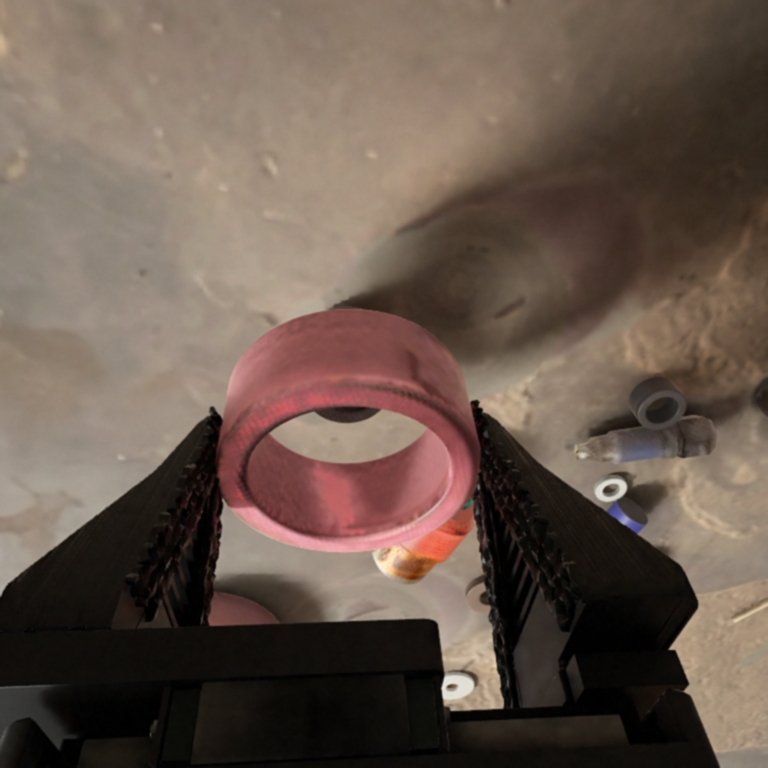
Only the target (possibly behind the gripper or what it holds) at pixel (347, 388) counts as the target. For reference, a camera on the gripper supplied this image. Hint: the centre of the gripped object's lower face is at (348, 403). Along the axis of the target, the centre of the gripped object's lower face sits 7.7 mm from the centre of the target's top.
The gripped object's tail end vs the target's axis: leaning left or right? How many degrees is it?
0°

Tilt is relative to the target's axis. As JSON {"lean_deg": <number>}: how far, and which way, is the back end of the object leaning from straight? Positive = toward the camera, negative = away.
{"lean_deg": -9}

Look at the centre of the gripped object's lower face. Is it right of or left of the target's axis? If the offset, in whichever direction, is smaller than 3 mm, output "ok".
ok

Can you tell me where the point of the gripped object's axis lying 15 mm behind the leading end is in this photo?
(349, 440)

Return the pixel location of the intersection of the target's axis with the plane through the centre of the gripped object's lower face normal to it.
(347, 403)

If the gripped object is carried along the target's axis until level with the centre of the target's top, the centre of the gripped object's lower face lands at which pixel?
(348, 388)

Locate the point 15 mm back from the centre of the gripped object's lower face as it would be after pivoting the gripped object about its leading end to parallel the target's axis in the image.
(349, 434)

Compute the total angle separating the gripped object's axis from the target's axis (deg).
9
